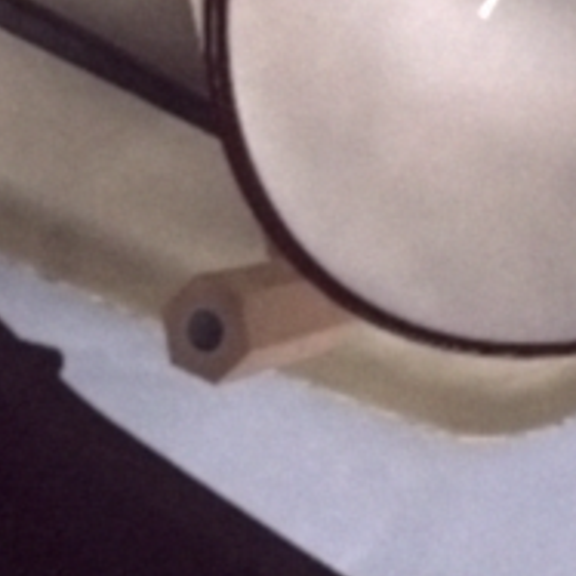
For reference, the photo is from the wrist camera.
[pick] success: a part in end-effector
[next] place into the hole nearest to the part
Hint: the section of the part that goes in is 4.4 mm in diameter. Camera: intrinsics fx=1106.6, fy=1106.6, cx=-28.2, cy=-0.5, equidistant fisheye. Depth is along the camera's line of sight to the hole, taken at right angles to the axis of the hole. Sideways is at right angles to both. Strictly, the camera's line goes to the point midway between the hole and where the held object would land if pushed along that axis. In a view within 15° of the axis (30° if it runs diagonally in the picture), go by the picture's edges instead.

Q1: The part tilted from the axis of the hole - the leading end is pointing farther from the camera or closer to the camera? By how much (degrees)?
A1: Hard to tell from this view: somewhere between 31° closer and 11° farther. I'd look again from closer, or from another side.

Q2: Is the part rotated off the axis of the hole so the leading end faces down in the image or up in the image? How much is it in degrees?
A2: Hard to tell from this view: somewhere between 4° up and 39° down. A closer look or another angle would help.
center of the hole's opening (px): [204, 330]
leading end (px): [56, 363]
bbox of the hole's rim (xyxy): [186, 308, 223, 353]
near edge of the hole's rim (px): [223, 326]
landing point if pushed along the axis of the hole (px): [204, 330]
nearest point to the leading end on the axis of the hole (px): [56, 364]
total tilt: 19°
